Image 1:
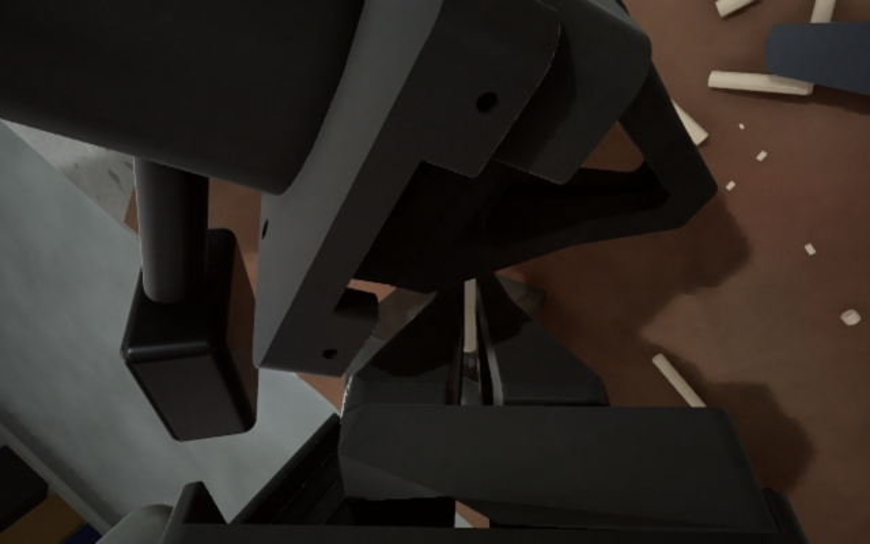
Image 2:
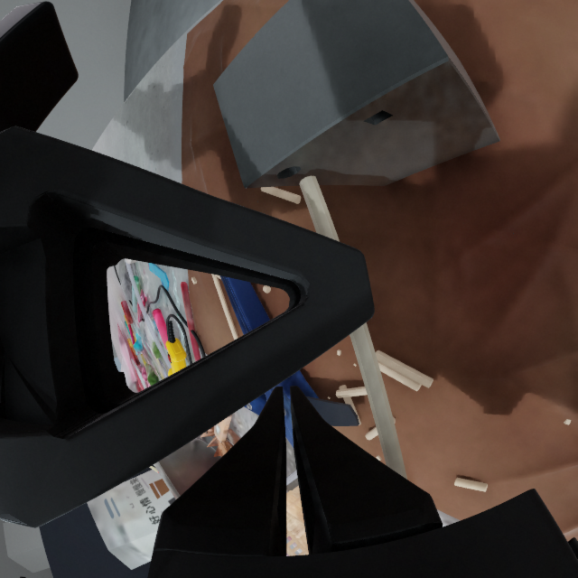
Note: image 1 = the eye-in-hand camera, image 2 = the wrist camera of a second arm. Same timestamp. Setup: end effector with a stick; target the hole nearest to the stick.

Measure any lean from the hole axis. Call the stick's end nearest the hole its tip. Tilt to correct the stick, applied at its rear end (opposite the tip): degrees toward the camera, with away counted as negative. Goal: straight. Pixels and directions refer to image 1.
-3.3°
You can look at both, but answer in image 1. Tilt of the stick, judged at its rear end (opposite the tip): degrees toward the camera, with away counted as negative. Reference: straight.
3.3°
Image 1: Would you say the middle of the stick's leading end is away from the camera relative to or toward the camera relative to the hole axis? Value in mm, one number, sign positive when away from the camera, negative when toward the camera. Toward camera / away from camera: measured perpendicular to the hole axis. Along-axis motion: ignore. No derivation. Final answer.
4
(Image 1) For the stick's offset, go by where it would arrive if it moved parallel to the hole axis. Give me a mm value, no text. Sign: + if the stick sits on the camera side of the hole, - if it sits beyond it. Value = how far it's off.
-4
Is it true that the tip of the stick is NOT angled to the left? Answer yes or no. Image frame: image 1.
yes
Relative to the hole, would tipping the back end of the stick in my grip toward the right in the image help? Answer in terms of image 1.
Yes
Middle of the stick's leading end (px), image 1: (468, 348)
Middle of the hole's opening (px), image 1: (465, 362)
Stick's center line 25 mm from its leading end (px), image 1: (469, 286)
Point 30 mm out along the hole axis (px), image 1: (480, 285)
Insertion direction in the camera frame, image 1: [-0.12, 0.86, 0.50]
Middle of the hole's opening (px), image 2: (288, 172)
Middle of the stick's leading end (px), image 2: (307, 180)
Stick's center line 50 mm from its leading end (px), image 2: (375, 389)
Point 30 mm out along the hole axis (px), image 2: (329, 298)
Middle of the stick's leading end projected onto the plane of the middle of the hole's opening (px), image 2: (303, 170)
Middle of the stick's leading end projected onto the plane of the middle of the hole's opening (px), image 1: (467, 354)
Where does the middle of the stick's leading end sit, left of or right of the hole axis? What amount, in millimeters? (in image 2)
Right, 3 mm
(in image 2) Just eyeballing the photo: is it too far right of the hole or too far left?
It's too far right.
